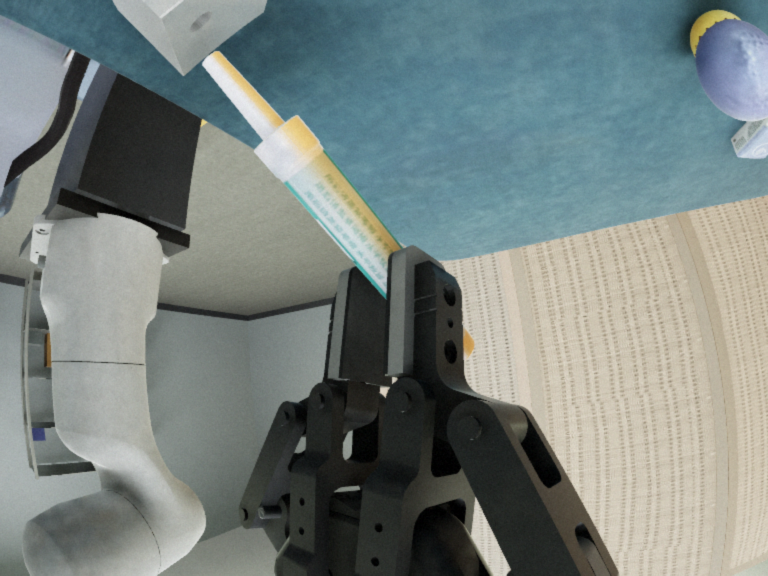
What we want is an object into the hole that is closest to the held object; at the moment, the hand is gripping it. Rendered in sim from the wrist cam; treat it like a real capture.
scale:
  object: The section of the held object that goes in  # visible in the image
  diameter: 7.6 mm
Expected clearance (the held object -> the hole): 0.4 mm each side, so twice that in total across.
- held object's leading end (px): (210, 58)
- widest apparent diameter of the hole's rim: 29 px
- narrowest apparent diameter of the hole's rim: 9 px
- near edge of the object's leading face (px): (208, 55)
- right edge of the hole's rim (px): (211, 12)
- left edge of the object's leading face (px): (202, 65)
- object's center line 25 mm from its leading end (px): (264, 119)
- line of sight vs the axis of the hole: 68°
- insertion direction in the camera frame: [-0.61, -0.62, -0.50]
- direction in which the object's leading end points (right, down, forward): [-0.58, -0.67, -0.46]
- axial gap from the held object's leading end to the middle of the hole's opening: 12.7 mm
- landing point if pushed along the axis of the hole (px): (183, 31)
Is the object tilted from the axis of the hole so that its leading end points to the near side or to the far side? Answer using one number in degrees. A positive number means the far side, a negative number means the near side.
3
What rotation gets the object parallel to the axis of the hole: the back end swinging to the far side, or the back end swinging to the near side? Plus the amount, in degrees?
3° to the far side
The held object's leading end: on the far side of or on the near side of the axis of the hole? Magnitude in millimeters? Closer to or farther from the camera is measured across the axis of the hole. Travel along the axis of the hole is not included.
4.3 mm to the near side
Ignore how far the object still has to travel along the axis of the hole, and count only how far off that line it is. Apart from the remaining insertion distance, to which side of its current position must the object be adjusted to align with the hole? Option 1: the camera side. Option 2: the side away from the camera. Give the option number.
2
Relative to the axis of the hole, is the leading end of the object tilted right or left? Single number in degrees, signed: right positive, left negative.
3
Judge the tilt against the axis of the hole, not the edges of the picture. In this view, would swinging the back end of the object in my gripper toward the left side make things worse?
Yes
